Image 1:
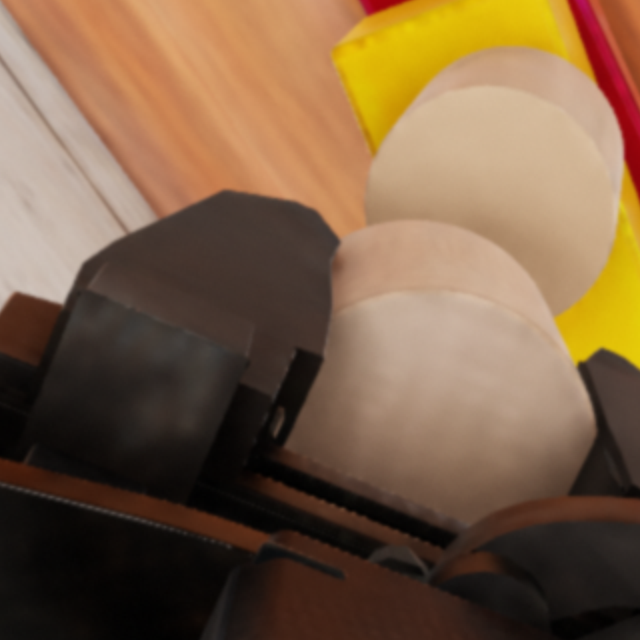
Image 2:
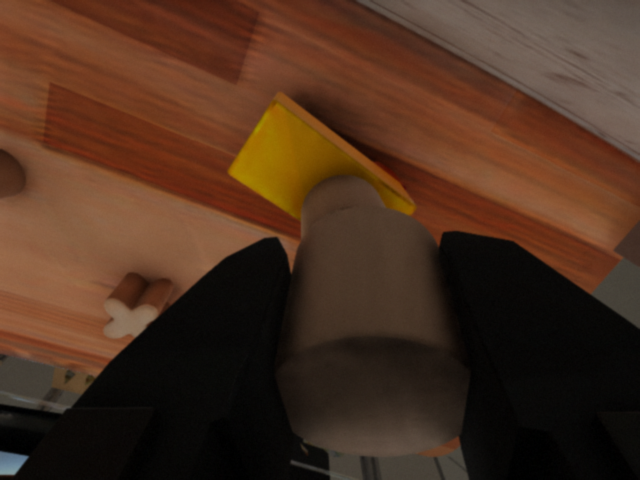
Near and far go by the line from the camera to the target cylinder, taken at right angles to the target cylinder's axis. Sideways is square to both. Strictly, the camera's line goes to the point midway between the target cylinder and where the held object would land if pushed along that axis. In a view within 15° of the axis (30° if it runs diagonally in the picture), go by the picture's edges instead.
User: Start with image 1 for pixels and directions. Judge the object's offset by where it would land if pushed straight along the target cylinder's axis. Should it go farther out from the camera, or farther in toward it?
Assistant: Farther in toward the camera, 10.7 mm.
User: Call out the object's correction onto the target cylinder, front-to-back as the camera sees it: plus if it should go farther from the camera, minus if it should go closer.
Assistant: -10.7 mm
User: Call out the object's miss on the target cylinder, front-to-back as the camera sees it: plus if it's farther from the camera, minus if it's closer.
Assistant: +10.7 mm
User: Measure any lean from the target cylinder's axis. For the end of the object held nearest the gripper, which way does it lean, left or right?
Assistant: right
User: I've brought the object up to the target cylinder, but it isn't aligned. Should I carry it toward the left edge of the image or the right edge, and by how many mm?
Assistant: The right edge, 1.2 mm
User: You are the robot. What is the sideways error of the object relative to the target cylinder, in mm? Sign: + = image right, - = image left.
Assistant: -1.2 mm
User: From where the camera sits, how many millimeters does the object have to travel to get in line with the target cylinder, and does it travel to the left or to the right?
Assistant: 1.2 mm, to the right
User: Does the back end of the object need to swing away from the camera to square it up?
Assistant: Yes
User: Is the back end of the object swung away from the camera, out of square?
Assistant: No
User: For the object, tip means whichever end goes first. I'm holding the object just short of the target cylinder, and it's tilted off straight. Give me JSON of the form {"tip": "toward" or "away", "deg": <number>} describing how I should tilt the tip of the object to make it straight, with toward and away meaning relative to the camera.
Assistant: {"tip": "toward", "deg": 7}
